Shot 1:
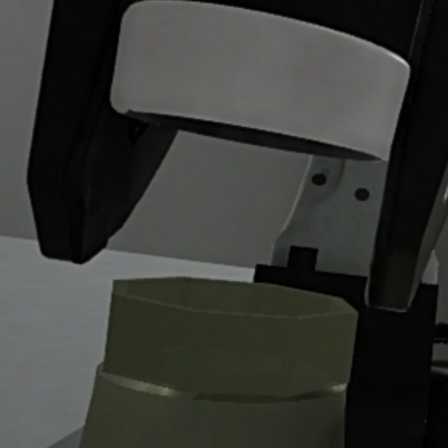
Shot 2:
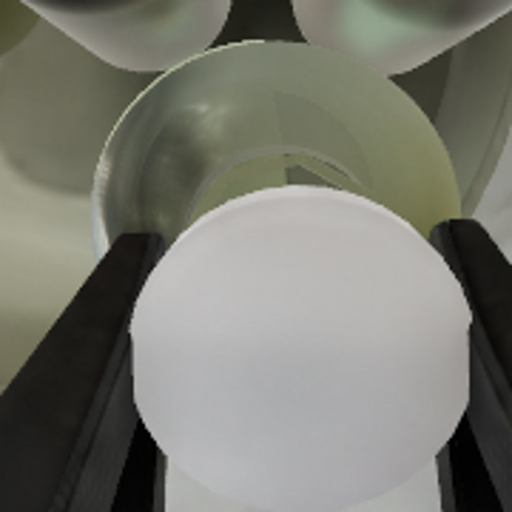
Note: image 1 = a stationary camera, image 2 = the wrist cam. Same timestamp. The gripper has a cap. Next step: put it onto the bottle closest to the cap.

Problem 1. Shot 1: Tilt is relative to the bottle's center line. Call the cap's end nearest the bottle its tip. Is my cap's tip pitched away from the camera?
No.
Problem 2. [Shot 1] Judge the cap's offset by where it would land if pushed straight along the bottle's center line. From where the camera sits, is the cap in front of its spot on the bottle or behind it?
behind
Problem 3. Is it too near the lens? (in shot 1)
No
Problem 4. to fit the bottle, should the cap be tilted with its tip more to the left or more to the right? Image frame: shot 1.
right
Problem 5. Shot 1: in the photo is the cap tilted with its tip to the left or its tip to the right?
left
